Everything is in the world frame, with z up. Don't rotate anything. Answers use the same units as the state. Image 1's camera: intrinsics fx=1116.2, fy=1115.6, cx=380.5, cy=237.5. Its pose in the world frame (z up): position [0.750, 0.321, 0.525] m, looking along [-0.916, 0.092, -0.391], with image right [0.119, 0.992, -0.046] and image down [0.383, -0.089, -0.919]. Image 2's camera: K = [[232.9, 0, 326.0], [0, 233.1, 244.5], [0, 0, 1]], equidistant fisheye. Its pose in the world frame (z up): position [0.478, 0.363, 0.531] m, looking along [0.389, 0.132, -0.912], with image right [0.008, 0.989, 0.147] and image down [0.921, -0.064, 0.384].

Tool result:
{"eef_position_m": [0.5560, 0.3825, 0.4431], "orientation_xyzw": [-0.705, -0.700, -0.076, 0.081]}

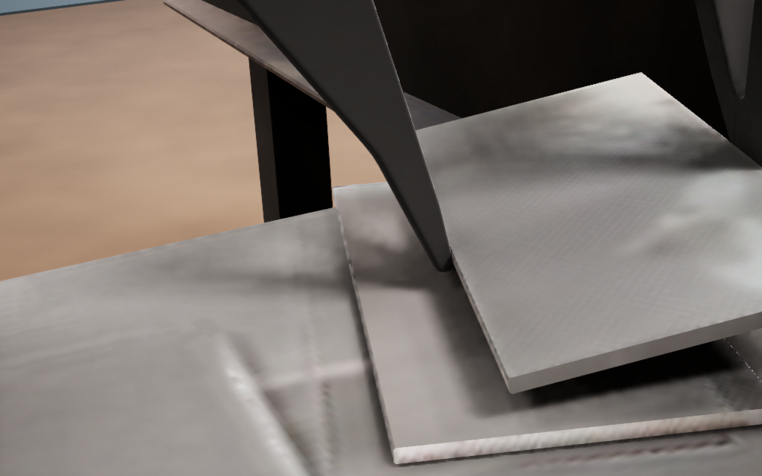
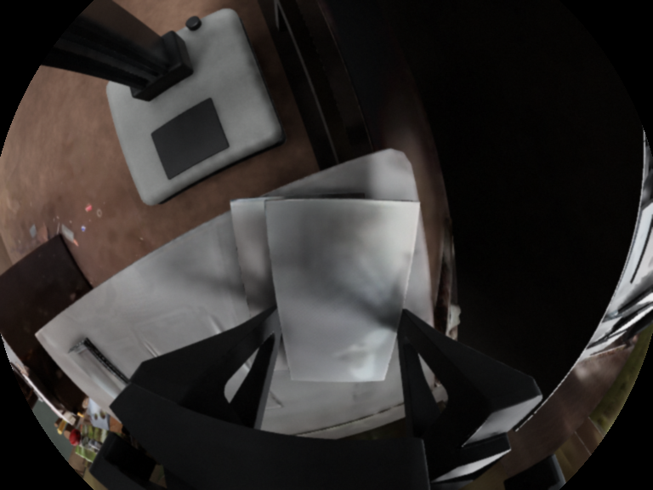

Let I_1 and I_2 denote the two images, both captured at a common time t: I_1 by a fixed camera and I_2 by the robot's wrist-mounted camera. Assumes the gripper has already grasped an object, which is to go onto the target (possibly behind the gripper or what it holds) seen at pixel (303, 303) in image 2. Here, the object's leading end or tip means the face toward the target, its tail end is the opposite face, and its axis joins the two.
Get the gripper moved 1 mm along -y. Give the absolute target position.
[0.5560, 0.3815, 0.4431]

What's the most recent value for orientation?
[-0.705, -0.700, -0.076, 0.081]
